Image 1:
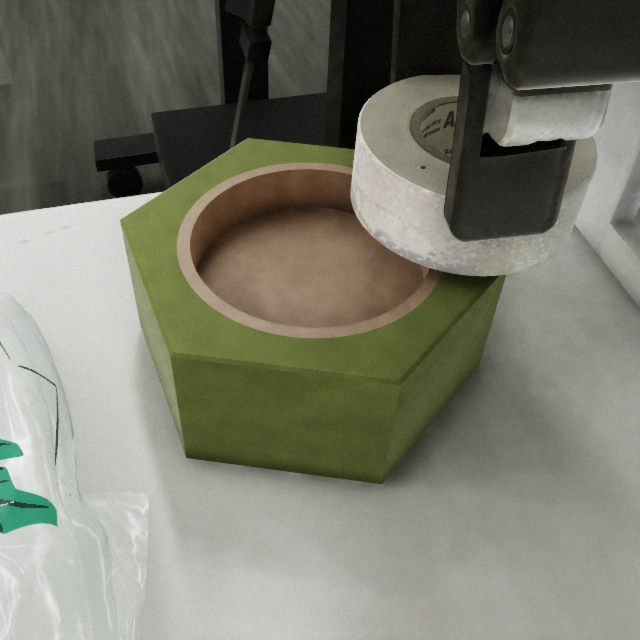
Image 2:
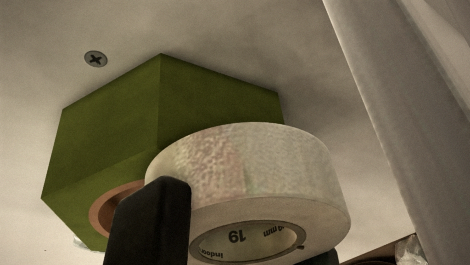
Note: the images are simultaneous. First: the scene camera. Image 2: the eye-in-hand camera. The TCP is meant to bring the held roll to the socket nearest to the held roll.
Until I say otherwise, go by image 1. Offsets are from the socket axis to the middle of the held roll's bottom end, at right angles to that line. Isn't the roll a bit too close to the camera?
No
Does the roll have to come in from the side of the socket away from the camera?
Yes
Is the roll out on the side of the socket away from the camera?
Yes
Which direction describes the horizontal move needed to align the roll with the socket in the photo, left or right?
Left
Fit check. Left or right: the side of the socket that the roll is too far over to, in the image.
Right
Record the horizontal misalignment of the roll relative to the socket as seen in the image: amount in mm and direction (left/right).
34.3 mm right
